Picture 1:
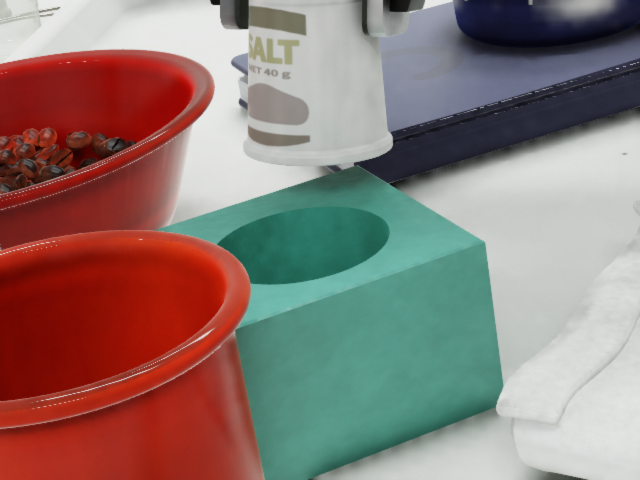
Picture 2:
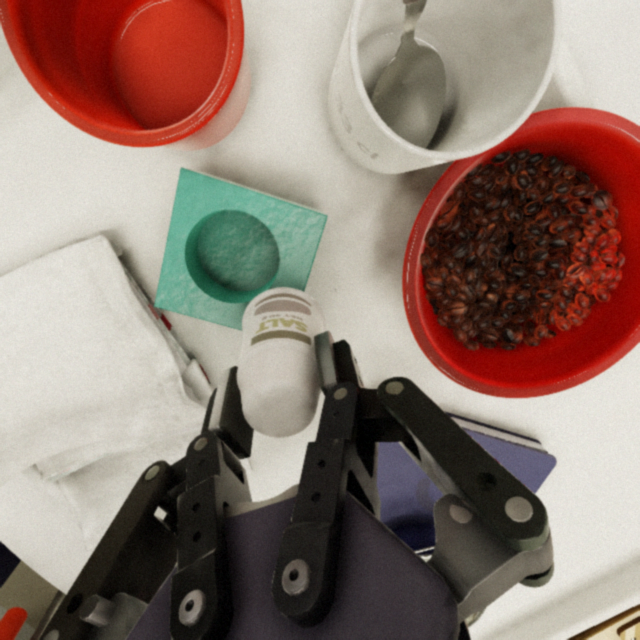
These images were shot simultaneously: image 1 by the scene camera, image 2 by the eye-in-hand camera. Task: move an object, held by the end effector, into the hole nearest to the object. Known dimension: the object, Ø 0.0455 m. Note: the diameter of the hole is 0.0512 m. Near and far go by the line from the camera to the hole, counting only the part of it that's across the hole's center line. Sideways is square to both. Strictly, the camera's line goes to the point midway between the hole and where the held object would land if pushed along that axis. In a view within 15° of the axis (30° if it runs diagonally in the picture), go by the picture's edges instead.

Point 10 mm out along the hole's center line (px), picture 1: (294, 211)
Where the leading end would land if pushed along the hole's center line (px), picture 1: (323, 182)
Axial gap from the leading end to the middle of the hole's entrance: 11.4 mm
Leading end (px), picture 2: (284, 325)
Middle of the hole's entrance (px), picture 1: (299, 243)
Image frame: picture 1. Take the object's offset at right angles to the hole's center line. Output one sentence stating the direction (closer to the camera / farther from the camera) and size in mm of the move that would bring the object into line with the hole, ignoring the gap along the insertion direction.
Move it 43.5 mm closer to the camera.
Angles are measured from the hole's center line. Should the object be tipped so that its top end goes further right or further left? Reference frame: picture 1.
left
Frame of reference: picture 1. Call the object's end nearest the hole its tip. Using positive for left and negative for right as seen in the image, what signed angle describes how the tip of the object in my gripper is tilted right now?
7.2°
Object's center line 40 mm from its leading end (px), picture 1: (312, 17)
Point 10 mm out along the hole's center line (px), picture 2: (229, 261)
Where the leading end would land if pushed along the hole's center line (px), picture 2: (285, 318)
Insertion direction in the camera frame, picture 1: [0.16, 0.90, 0.40]
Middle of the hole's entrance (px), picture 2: (232, 258)
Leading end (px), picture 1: (318, 147)
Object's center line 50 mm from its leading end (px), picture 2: (281, 380)
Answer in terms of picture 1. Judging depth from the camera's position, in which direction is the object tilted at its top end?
Away from the camera's position
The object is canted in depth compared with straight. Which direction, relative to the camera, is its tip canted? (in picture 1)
Toward the camera
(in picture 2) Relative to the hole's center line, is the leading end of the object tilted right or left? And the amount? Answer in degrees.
Left, 4.2°
